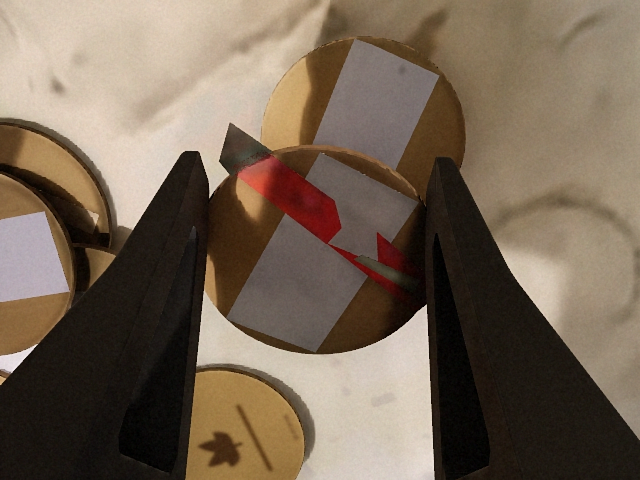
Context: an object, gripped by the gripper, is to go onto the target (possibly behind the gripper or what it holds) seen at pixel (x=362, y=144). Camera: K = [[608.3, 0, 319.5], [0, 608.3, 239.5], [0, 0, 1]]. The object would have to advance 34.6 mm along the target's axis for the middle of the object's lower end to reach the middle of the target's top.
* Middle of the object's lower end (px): (316, 257)
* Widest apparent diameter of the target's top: 207 px
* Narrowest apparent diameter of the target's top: 199 px
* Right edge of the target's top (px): (466, 144)
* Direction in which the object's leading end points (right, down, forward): [0.03, -0.51, 0.86]
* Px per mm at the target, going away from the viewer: 3.6
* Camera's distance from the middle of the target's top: 16.8 cm
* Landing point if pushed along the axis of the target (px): (320, 207)
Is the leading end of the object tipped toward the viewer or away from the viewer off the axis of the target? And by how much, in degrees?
Toward, 8°
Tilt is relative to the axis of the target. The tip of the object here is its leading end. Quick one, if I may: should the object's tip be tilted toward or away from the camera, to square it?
Away
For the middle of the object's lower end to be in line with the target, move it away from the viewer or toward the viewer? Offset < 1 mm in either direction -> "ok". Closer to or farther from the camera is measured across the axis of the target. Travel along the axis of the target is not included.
Toward
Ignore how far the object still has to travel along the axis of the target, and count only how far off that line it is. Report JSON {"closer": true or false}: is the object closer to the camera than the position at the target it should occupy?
{"closer": false}
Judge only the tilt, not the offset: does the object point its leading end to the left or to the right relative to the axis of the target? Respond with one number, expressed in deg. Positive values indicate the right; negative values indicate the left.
0
